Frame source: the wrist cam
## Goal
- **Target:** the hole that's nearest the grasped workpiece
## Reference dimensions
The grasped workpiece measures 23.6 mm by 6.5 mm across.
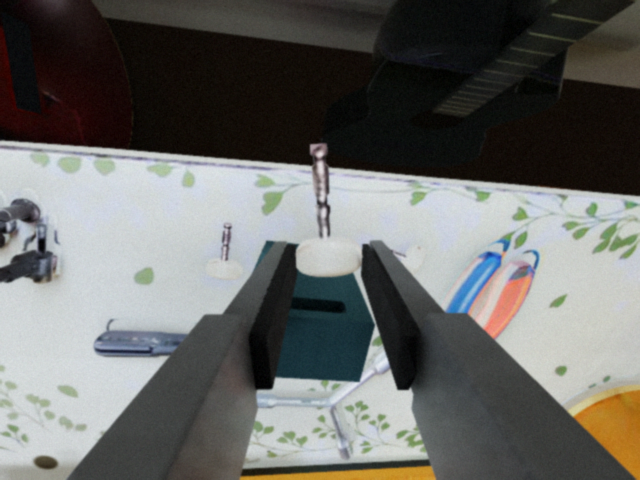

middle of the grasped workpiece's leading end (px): [329, 274]
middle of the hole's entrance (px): [315, 304]
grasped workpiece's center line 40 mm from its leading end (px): [322, 157]
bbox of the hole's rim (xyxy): [284, 296, 347, 313]
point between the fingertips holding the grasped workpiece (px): [328, 259]
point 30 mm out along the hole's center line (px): [326, 237]
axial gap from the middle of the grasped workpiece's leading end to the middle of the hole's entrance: 18.9 mm
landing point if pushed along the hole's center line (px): [322, 317]
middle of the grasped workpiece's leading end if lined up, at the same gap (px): [322, 264]

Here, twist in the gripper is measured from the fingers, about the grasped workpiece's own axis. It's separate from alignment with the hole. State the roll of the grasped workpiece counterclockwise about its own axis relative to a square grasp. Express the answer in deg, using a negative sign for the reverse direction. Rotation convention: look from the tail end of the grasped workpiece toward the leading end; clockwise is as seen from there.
-0.5

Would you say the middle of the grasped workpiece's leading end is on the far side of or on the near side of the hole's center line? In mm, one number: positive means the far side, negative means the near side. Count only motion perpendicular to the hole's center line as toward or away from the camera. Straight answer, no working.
-7.4

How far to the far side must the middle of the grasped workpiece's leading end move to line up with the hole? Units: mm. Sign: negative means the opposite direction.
7.4

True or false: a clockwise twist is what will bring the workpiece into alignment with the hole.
False

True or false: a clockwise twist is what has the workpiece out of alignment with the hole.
True

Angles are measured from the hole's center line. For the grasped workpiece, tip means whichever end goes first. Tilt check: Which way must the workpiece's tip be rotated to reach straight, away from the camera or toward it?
The tip must be rotated 2.4° toward the camera.

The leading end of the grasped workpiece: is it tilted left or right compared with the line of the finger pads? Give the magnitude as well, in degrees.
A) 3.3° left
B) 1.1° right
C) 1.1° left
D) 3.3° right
D

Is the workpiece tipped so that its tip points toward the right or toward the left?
Its tip points toward the right.

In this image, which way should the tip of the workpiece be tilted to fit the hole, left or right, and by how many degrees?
Left, 12.5 degrees
